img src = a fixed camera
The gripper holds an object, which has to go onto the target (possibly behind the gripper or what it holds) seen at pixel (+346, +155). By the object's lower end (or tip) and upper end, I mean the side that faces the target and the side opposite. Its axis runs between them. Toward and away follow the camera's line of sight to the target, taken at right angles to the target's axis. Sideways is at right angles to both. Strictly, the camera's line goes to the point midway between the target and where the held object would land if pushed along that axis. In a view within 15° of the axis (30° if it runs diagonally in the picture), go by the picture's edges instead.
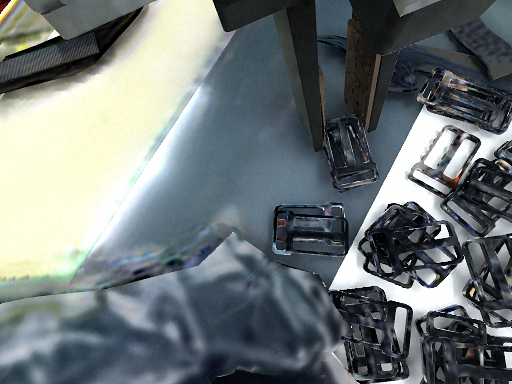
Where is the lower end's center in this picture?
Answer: [347, 151]

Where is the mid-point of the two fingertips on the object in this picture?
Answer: [335, 122]

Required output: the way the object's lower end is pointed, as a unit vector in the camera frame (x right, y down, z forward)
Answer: [0.16, 0.17, 0.97]

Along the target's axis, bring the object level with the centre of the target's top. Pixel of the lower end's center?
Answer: [345, 155]

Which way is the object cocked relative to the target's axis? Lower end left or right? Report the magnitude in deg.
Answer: Left, 3°

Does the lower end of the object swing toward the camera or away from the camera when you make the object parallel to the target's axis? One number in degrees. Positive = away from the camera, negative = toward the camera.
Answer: -4

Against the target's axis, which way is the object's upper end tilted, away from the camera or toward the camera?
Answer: Toward
